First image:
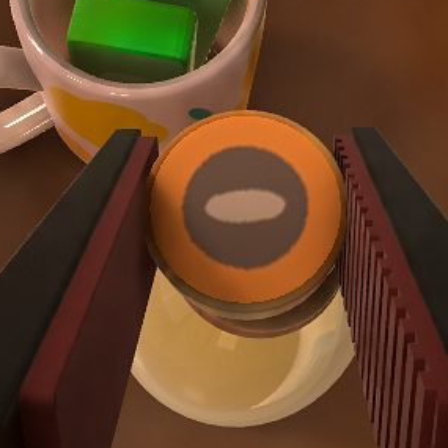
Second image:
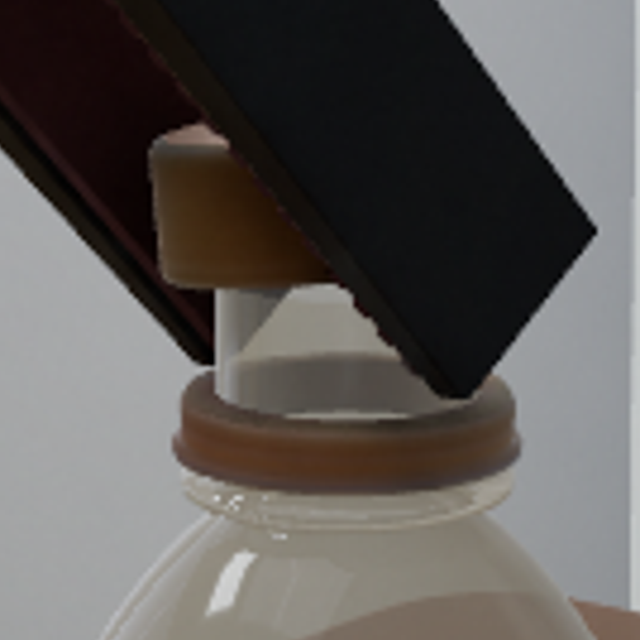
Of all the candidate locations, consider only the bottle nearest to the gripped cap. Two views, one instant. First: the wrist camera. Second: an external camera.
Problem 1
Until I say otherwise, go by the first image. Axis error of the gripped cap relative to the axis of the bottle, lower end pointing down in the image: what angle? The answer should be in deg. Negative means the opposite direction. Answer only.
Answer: -3.7
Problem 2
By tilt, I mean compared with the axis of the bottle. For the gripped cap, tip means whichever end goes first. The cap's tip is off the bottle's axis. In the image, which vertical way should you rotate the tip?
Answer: Down
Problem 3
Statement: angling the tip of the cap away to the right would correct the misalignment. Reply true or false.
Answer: false
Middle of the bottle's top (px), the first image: (262, 240)
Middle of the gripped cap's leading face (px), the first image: (246, 222)
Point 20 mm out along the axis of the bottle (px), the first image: (276, 212)
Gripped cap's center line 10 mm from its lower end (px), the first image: (245, 210)
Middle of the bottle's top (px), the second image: (348, 388)
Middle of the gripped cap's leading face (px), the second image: (324, 259)
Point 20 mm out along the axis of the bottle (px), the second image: (348, 188)
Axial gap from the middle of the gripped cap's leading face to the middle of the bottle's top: 12.3 mm
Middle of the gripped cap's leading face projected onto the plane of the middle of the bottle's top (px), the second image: (324, 380)
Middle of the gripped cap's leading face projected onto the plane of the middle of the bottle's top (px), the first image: (240, 239)
